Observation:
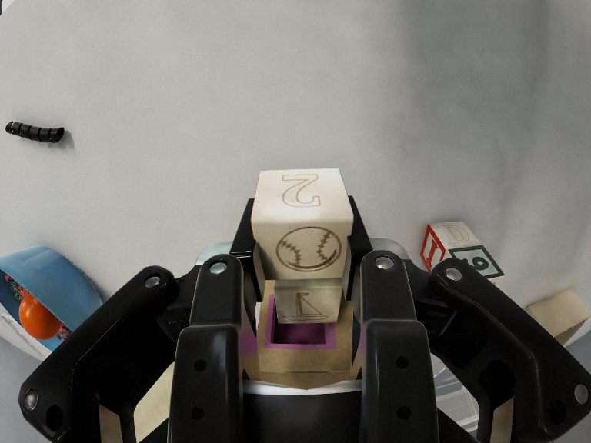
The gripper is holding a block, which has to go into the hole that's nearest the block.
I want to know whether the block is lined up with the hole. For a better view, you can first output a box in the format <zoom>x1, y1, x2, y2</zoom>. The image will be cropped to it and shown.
<zoom>200, 150, 460, 410</zoom>
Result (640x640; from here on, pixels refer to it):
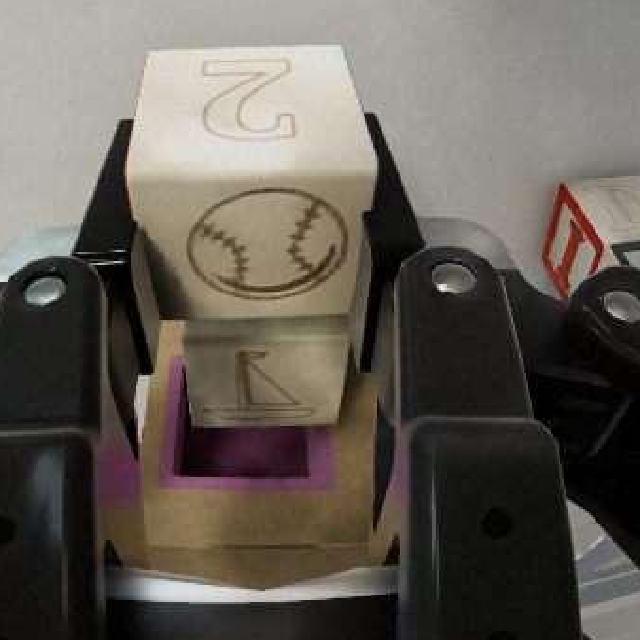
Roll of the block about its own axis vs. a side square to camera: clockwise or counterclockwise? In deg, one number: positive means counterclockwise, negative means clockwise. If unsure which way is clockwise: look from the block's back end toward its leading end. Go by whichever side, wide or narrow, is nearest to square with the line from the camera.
1
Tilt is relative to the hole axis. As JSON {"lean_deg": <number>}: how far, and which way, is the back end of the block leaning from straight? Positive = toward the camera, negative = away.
{"lean_deg": 7}
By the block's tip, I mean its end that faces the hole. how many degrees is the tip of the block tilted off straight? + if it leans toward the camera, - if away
-7°
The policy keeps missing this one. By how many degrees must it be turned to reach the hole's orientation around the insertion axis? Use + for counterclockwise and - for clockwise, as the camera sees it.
-2°
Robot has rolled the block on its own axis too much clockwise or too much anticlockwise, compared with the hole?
anticlockwise
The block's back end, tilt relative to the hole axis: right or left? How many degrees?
Left, 2°
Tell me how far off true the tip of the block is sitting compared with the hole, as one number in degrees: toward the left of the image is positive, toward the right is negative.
-2°
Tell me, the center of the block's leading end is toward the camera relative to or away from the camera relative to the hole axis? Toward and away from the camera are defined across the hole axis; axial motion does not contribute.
Toward
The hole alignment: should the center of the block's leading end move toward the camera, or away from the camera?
Away
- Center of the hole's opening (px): (246, 419)
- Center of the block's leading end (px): (250, 249)
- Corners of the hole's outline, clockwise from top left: (182, 365), (310, 367), (320, 477), (172, 476)
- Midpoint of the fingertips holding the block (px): (250, 166)
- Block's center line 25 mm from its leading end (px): (248, 126)
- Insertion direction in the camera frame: [-0.01, 0.83, 0.55]
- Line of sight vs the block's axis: 43°
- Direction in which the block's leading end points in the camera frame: [0.03, 0.76, 0.65]
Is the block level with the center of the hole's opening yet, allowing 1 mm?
No
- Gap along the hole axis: 52 mm
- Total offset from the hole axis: 2 mm
